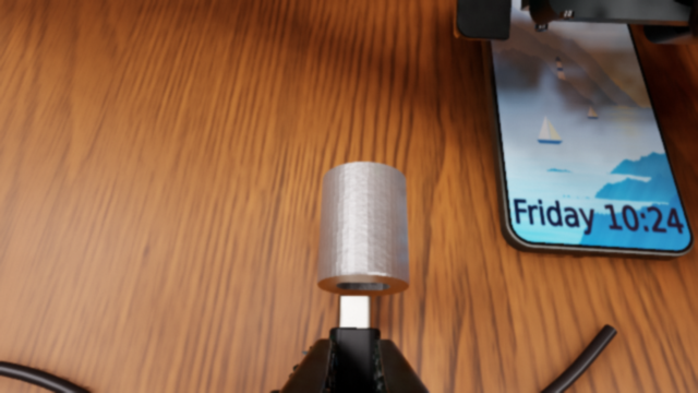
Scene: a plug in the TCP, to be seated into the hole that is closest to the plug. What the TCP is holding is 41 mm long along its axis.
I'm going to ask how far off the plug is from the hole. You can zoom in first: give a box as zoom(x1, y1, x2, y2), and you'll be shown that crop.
zoom(280, 203, 470, 393)
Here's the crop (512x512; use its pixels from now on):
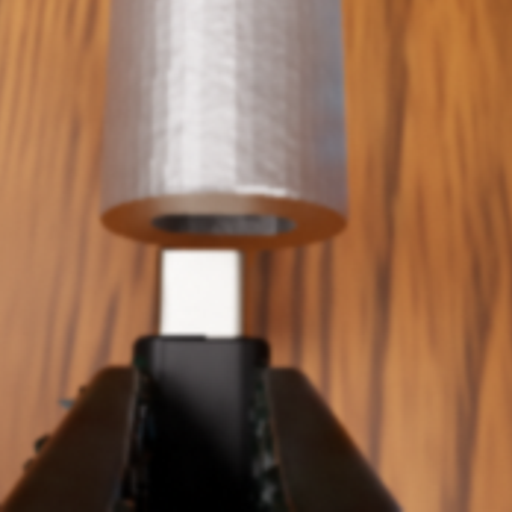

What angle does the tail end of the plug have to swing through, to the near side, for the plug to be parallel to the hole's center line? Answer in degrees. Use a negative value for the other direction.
2

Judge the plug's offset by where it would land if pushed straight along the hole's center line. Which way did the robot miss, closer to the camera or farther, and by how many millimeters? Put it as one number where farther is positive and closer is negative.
+3.3 mm

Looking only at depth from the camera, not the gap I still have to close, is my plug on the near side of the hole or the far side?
It's on the far side.

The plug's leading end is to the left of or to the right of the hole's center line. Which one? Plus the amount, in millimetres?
1.8 mm left

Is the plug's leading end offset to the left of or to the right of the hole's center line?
Left

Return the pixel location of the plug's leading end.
[202, 252]

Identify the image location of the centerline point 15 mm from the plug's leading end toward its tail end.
[200, 432]

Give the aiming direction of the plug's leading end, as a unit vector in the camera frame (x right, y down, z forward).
[0.02, -0.92, 0.40]

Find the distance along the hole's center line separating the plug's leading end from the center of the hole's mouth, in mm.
1.8

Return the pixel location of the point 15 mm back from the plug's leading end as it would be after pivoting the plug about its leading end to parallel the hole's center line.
[199, 431]

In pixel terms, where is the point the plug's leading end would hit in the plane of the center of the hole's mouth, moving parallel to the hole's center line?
[202, 232]

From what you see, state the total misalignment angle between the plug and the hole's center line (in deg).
2
